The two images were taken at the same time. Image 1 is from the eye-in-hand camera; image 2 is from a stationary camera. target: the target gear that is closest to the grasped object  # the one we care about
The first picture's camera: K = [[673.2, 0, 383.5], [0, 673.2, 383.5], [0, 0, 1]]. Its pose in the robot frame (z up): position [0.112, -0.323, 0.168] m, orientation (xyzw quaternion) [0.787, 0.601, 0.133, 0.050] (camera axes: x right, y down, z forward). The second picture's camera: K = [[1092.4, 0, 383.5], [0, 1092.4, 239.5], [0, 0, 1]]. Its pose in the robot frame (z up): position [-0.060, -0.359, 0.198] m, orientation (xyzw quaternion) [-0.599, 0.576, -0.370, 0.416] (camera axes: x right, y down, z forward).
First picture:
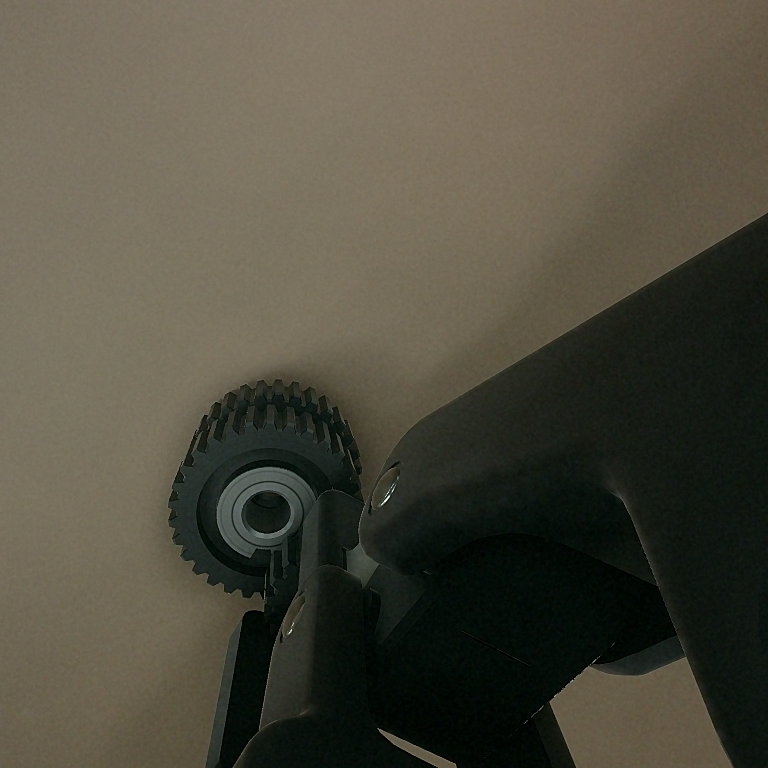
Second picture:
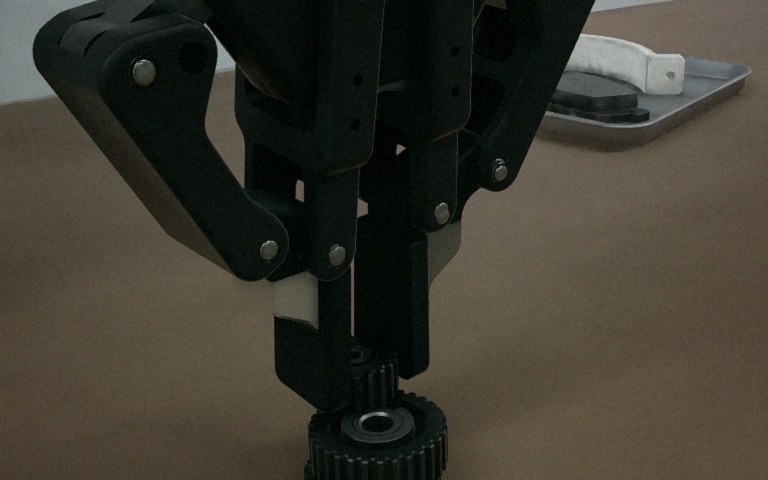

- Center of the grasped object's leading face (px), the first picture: (330, 577)
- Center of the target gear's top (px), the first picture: (268, 514)
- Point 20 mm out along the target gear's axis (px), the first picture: (266, 575)
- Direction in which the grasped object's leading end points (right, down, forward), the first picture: [-0.14, -0.23, 0.96]
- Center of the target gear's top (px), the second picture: (377, 421)
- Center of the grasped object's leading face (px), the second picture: (353, 388)
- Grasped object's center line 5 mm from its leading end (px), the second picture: (352, 370)
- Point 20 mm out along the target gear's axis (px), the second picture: (373, 345)
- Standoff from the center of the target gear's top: 0.5 mm
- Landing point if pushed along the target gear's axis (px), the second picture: (353, 390)
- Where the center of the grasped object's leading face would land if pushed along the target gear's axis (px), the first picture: (330, 575)

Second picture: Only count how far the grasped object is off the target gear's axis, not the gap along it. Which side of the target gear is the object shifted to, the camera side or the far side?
The far side, 15.0 mm.

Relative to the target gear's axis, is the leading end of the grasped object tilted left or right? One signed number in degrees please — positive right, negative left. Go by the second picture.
0

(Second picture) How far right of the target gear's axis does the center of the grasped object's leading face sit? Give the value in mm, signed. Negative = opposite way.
-5.3

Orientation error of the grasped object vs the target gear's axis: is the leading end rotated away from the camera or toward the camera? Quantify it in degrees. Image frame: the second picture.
0°
